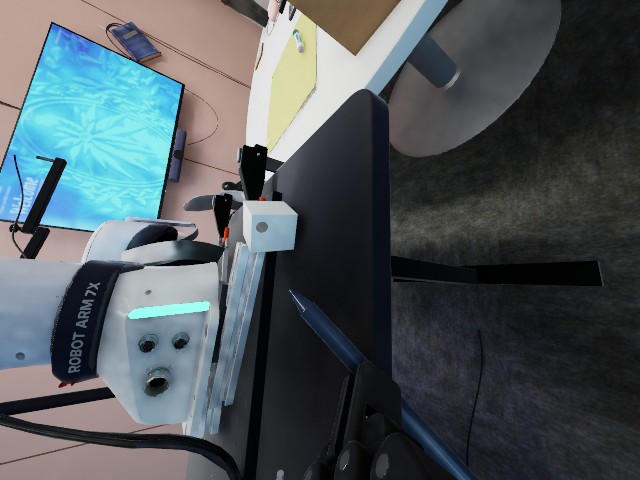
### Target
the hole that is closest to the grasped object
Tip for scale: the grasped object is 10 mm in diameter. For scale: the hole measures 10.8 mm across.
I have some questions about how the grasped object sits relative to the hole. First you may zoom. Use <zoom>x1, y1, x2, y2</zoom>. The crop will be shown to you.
<zoom>180, 190, 350, 360</zoom>
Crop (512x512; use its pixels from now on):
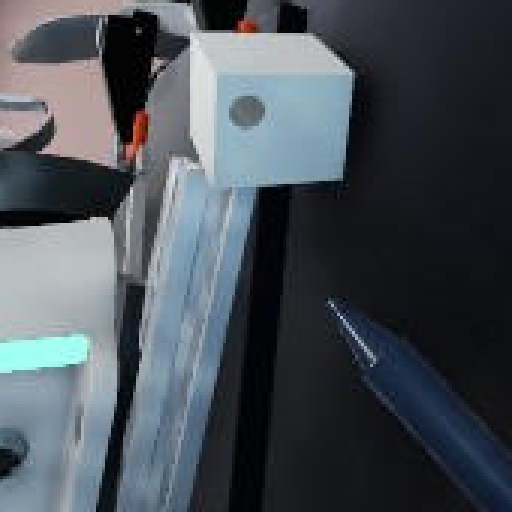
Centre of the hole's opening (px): (247, 112)
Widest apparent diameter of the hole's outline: 37 px
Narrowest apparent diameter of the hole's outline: 33 px
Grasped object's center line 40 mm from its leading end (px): (484, 468)
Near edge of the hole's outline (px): (238, 97)
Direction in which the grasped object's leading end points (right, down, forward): [-0.70, -0.67, 0.24]
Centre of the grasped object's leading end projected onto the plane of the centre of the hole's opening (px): (229, 114)
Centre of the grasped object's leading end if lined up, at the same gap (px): (357, 293)

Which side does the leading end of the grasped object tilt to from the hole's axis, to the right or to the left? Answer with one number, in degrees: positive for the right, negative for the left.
-12.4

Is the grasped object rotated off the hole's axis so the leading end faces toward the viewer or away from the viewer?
Toward

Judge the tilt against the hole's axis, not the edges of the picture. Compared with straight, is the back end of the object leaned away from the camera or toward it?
Away from the camera

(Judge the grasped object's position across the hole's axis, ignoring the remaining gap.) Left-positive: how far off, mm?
4.9 mm

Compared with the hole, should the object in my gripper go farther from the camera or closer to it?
It should go farther from the camera.

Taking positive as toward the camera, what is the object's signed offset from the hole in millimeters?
+2.1 mm
